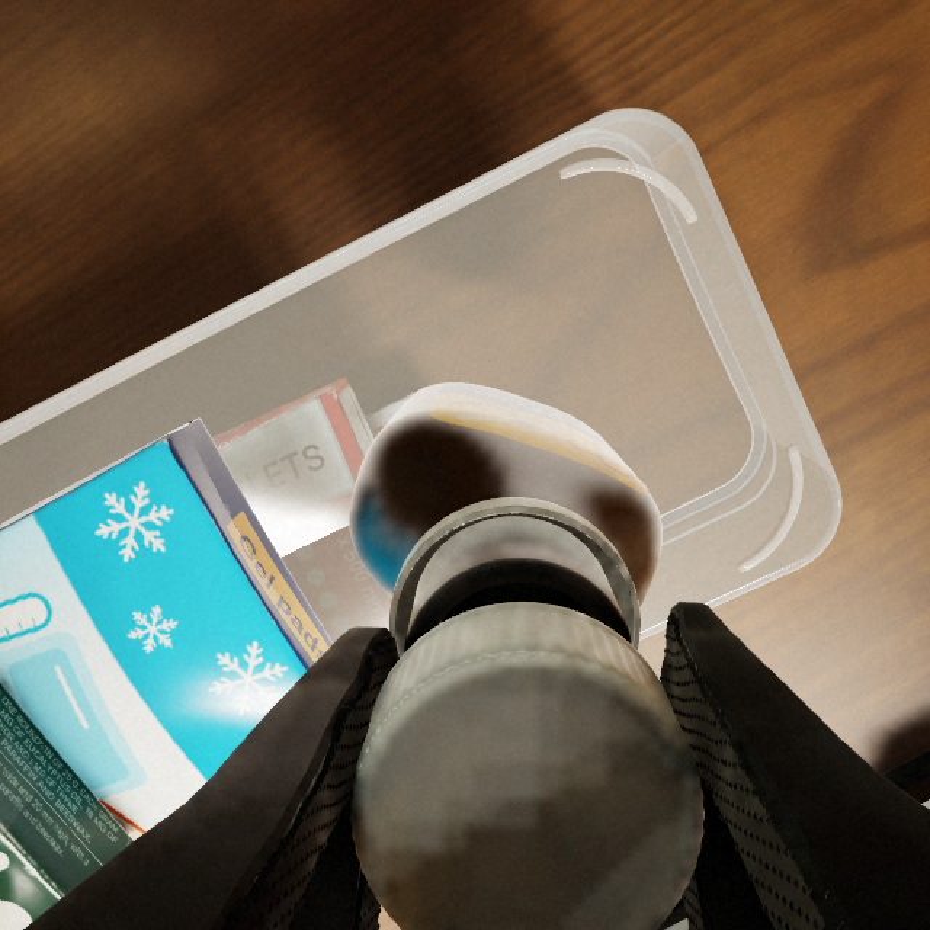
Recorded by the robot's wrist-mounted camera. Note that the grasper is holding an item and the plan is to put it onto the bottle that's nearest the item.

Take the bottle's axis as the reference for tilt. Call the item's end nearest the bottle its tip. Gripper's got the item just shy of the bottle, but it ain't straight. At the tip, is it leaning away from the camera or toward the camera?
Away
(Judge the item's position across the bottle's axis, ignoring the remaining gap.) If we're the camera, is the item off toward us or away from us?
away from us
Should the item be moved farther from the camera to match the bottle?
No
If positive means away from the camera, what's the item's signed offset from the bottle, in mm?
+5.2 mm
